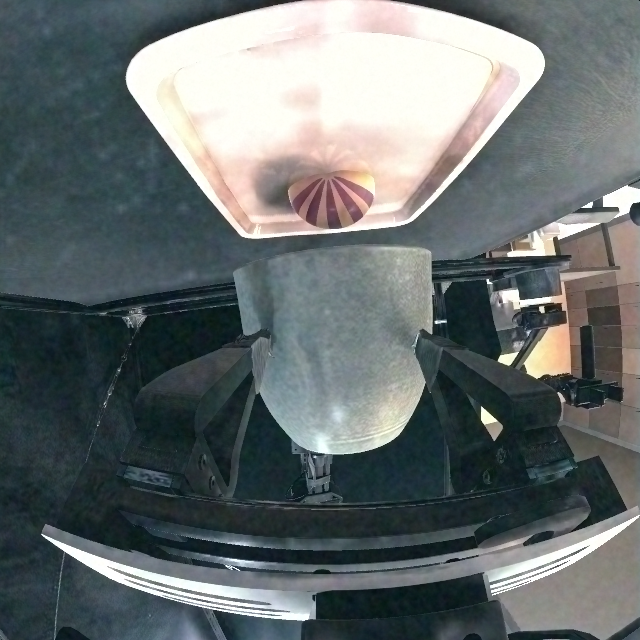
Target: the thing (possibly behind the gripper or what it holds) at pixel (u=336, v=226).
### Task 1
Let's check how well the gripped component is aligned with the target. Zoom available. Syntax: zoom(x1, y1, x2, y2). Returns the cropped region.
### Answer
zoom(180, 130, 530, 480)
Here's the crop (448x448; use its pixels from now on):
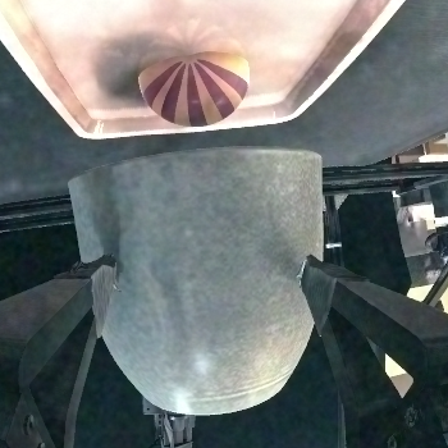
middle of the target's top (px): (200, 123)
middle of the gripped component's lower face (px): (196, 168)
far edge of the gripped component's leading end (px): (198, 179)
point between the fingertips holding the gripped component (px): (210, 265)
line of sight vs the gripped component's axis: 83°
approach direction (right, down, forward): [-0.11, -0.99, 0.03]
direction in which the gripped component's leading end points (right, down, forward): [-0.09, -0.99, -0.06]
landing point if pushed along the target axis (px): (190, 126)
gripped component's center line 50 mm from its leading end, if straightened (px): (207, 269)

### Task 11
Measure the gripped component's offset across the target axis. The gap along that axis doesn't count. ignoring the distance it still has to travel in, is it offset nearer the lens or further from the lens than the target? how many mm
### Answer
further from the lens, 3.6 mm

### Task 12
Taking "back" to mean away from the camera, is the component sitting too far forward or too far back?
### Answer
too far back

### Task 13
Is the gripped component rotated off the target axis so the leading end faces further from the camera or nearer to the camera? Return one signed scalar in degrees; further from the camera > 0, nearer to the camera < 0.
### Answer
-5
